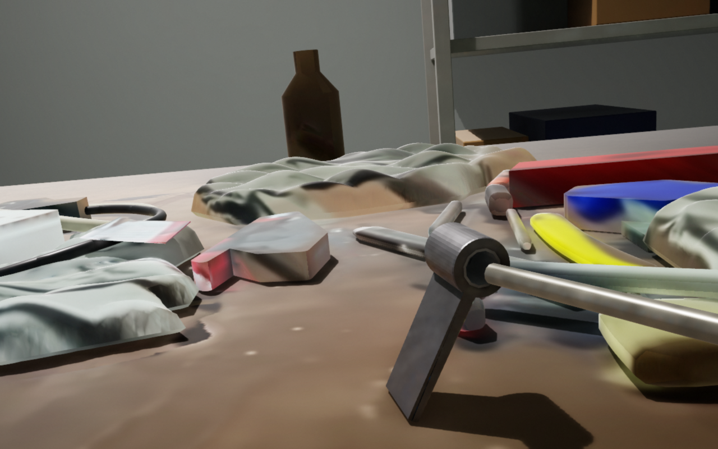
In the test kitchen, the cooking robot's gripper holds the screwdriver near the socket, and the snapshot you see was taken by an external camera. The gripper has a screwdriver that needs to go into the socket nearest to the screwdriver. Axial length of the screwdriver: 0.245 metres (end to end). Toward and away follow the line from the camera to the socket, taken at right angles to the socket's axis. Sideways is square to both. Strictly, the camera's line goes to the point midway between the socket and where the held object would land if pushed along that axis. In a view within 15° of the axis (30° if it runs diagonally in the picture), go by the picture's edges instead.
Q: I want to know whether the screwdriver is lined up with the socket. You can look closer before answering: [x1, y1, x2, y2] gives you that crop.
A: [450, 230, 590, 370]
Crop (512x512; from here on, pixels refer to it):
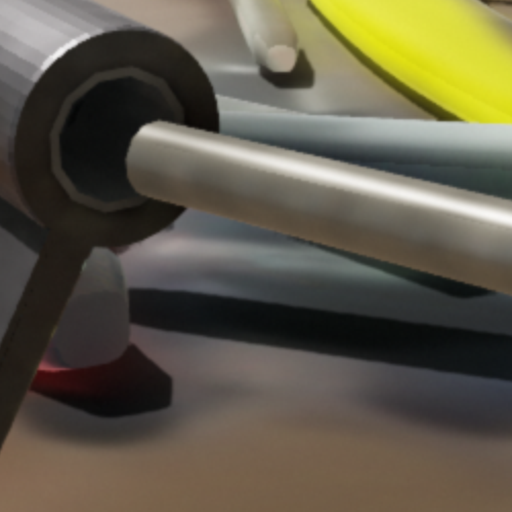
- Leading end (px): (154, 158)
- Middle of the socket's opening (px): (118, 139)
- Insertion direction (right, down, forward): [-0.26, -0.20, 0.94]
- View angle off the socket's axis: 31 degrees
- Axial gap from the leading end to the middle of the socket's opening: 5 mm
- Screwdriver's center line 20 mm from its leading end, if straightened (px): (316, 253)
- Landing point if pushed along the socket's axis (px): (122, 139)
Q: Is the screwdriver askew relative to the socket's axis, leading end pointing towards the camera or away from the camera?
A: Towards
